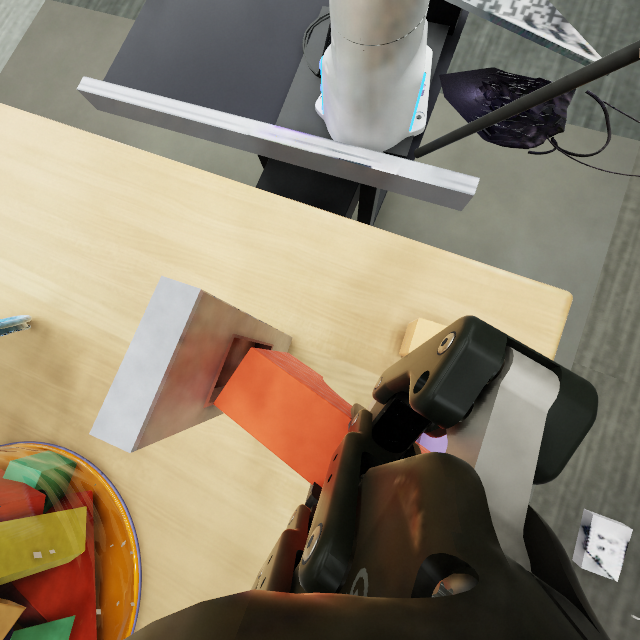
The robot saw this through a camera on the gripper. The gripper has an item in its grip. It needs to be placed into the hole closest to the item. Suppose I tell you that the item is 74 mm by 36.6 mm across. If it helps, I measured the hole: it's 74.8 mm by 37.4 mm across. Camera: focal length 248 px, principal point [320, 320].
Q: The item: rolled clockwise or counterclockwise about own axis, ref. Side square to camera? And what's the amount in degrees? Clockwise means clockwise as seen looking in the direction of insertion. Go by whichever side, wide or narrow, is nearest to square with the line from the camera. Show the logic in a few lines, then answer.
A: Across its leading end, its midline runs from [243, 395] to [273, 350]
Square to the camera, that would run from [241, 395] to [275, 351]
So it's rolled about 14° counterclockwise
Answer: counterclockwise, 14°
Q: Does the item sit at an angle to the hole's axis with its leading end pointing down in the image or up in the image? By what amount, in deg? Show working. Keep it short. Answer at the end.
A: Leading end at [258, 372]
50 mm back along its center line: [318, 417]
If it were straight, that would be at [327, 398]
The difference has a component of 20.5 px down in the image
At about 1.62 px/mm, that's 20.5 / 1.62 = 12.7 mm
Its tail end leans asin(12.7 / 50) = 15° that way, so its leading end points up in the image
Answer: up, 15°
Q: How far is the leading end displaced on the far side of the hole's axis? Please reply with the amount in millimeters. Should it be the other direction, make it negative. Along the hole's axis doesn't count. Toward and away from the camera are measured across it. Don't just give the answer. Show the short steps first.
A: Leading end at [258, 372], hole at [247, 368]
Gap along the axis ≈ 8.8 mm
Pushed straight in, it lands at [247, 368]
Its miss has a component of 0.2 px closer to the camera
Scale that way ≈ 0.49 px/mm
Offset = 0.2 / 0.49 = 0.4 mm
Answer: -0.4
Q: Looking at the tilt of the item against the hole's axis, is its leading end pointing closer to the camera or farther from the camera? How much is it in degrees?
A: farther, 1°
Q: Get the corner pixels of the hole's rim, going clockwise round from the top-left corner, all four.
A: [234, 337], [272, 346], [256, 389], [207, 403]
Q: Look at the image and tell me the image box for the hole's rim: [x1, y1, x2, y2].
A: [207, 337, 272, 403]
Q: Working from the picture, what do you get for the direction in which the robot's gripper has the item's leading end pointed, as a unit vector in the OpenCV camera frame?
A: [-0.82, -0.53, 0.21]
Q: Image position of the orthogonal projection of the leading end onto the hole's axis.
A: [258, 372]
